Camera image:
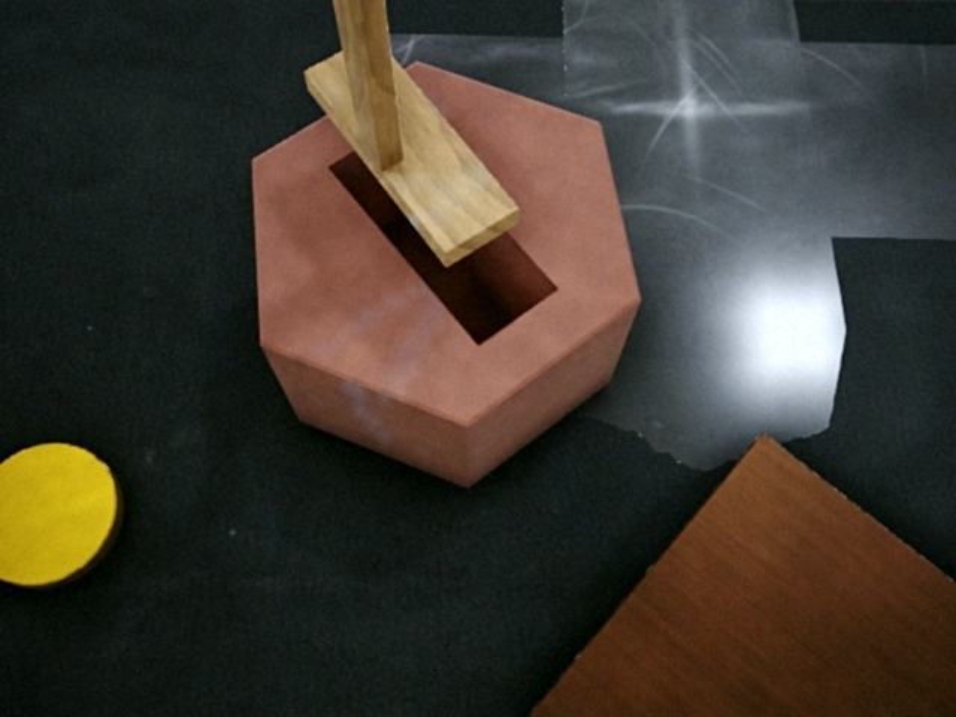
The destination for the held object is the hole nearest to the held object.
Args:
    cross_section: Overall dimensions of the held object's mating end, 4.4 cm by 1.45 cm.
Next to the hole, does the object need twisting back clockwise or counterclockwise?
counterclockwise
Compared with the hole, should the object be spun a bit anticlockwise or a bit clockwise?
anticlockwise
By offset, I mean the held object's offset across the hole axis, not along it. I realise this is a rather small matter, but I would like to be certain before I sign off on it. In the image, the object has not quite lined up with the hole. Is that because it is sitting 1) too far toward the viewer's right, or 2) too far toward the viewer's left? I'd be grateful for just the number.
2
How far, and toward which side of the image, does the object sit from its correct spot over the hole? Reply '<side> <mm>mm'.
left 4.5mm
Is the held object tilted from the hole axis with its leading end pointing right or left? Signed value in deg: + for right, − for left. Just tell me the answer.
0
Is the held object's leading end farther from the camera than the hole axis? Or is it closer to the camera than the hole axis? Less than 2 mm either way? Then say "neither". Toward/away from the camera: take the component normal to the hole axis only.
Farther
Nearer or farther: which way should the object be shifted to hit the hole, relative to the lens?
Nearer
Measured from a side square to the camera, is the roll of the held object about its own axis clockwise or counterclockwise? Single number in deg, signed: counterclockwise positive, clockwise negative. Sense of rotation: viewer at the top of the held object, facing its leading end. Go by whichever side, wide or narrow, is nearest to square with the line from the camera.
+28
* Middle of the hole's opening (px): [439, 226]
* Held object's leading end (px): [409, 155]
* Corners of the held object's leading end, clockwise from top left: [307, 90], [376, 53], [518, 224], [446, 268]
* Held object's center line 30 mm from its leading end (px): [395, 29]
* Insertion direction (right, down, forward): [-0.01, 0.39, 0.92]
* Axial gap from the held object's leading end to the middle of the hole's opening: 19.1 mm
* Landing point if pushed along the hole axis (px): [415, 214]
